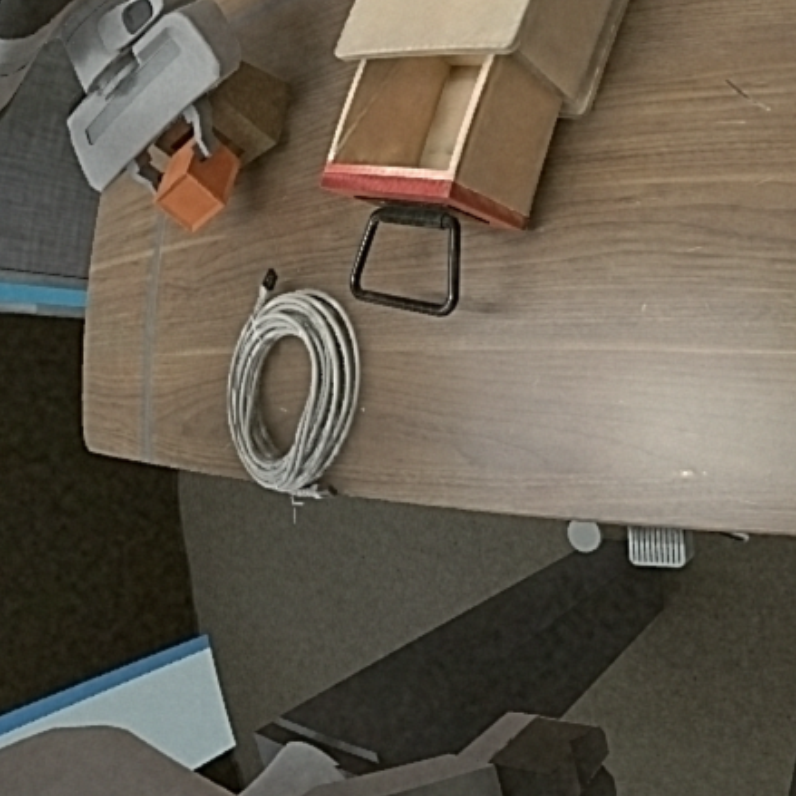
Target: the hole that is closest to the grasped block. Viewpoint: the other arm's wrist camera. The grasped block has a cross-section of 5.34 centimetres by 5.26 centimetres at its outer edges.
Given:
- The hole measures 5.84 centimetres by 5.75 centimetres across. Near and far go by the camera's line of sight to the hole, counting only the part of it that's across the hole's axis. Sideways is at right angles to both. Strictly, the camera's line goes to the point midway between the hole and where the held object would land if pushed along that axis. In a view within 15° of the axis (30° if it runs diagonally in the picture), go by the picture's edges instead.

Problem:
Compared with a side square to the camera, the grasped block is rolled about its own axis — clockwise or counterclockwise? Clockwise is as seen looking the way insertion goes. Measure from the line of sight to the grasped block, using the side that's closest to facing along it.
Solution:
Clockwise
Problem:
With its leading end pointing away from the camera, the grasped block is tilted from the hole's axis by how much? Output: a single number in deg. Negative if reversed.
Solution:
9
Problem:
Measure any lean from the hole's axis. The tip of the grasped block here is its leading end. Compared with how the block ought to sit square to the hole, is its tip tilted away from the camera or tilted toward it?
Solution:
Away from the camera
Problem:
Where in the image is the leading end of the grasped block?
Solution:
(205, 158)
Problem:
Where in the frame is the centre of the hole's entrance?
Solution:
(206, 148)
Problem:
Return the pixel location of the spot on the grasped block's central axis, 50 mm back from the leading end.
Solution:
(190, 200)
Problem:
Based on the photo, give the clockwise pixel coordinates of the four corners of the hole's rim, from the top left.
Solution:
(169, 146), (203, 118), (245, 151), (211, 176)
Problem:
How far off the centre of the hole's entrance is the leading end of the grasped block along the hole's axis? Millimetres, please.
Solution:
11 mm
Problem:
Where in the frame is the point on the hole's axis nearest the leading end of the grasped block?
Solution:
(203, 158)
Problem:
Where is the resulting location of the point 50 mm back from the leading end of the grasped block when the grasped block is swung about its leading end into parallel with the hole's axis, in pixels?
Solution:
(190, 206)
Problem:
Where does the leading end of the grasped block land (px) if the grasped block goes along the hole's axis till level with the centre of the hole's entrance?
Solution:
(209, 149)
